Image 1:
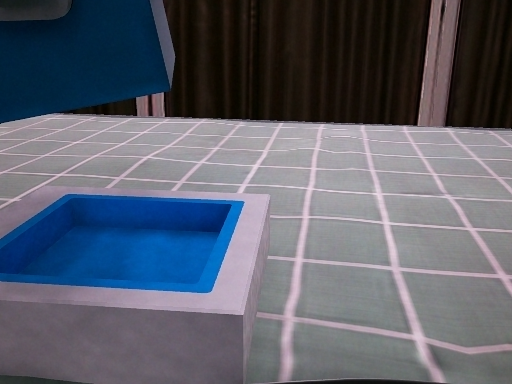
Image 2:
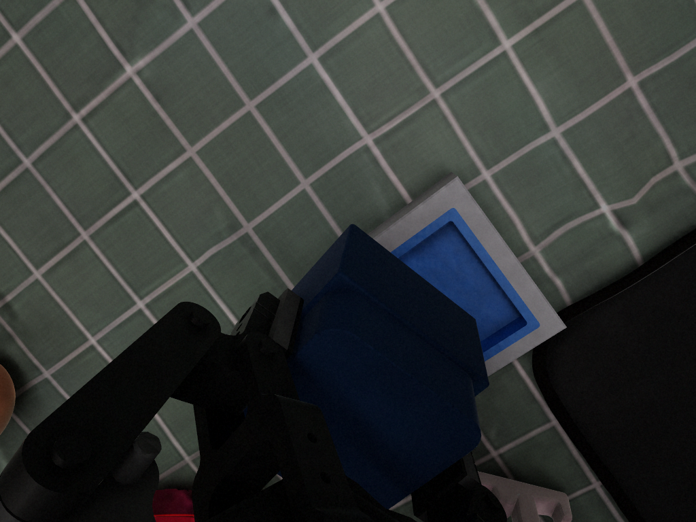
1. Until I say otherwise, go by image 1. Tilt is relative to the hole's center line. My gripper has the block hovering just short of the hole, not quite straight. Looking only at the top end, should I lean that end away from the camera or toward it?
Away from the camera.
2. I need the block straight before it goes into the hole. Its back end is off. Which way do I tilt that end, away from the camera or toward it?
Away from the camera.
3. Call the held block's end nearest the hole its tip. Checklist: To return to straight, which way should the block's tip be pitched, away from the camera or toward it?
The tip should be pitched 4° toward the camera.
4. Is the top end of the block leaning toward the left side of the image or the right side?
Left side
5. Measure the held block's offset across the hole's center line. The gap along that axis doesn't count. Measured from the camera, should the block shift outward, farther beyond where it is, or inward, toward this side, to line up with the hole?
Inward
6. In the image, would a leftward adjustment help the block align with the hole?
No
